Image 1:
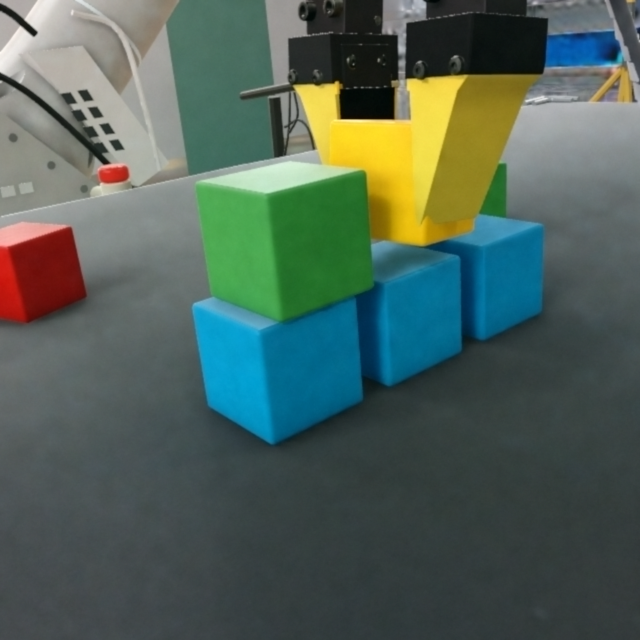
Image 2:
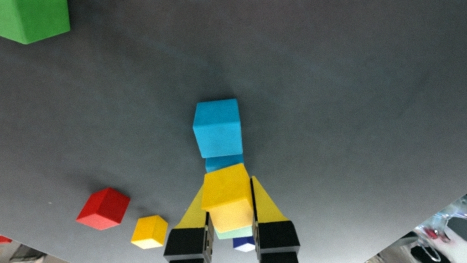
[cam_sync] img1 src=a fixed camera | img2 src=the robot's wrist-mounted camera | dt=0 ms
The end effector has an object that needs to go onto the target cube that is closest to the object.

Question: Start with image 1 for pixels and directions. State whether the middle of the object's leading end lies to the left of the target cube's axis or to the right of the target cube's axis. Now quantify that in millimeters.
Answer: right, 5 mm
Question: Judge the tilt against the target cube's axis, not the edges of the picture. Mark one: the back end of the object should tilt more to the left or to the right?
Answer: left
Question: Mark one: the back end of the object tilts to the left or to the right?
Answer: right
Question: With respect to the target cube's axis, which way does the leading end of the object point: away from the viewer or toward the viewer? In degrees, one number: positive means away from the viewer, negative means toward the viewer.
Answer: -6
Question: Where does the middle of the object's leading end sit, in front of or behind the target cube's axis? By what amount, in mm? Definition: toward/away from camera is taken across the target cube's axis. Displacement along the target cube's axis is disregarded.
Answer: 0 mm
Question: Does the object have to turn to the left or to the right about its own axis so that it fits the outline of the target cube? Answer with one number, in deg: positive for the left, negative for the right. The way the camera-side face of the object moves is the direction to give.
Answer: 15
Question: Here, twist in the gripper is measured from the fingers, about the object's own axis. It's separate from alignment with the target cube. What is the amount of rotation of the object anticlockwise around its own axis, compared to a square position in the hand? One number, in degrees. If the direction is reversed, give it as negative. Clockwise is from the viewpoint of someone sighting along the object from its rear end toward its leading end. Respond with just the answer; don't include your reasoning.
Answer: 16
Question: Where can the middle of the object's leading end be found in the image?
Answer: (401, 232)
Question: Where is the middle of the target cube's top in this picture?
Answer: (385, 259)
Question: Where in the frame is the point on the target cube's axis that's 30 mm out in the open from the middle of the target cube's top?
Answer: (379, 151)
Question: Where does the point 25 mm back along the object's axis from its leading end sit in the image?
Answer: (406, 140)
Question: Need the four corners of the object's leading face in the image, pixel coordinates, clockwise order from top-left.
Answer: (326, 233), (383, 221), (474, 232), (424, 247)
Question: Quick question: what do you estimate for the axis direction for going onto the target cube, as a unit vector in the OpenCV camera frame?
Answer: [0.09, 0.93, 0.37]
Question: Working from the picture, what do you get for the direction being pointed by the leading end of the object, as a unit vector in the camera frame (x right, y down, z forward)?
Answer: [-0.02, 0.96, 0.29]
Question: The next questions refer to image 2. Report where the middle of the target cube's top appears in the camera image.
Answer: (226, 176)
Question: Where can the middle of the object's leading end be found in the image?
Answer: (230, 180)
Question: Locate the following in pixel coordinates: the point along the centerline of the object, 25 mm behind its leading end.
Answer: (231, 210)
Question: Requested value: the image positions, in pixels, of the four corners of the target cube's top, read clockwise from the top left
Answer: (204, 166), (243, 162), (245, 184), (211, 188)
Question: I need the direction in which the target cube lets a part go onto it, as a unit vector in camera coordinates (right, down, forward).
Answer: [-0.06, -0.65, 0.76]
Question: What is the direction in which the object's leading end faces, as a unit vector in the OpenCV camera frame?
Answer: [-0.05, -0.54, 0.84]
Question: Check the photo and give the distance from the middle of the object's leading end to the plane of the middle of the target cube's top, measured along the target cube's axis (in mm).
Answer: 7 mm
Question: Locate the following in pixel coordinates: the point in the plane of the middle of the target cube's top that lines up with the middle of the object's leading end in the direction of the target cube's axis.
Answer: (229, 173)
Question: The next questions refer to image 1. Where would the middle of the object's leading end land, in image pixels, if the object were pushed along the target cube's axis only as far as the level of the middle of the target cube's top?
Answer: (403, 257)
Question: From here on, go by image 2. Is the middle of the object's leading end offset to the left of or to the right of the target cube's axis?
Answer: right
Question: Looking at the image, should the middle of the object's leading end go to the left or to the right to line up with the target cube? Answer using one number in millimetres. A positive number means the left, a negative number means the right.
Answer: 3
